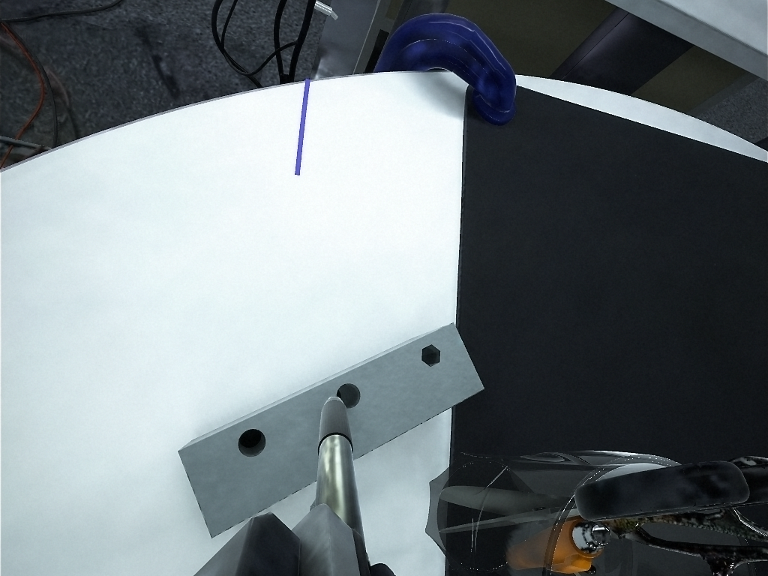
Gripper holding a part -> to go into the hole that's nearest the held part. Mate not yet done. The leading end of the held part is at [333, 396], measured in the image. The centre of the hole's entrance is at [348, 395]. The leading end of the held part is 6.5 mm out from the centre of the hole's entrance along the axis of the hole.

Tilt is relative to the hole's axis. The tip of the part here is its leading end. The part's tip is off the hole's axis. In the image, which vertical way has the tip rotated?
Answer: Up

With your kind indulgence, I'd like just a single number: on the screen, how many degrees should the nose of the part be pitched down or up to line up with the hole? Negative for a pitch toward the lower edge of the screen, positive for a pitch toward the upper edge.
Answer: -12°

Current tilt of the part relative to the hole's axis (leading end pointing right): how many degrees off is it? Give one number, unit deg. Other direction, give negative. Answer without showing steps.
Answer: +10

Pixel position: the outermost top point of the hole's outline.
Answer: [348, 383]

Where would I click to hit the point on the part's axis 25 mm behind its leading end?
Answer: [334, 410]

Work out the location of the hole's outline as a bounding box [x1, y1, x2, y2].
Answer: [336, 383, 360, 408]

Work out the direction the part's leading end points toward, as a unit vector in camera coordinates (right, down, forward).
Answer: [-0.11, 0.04, 0.99]

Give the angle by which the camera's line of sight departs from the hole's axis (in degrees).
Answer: 13

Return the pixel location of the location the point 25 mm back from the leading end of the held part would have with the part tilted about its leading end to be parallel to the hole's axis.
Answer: [347, 395]

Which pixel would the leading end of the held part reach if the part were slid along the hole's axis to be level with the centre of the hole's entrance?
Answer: [330, 396]
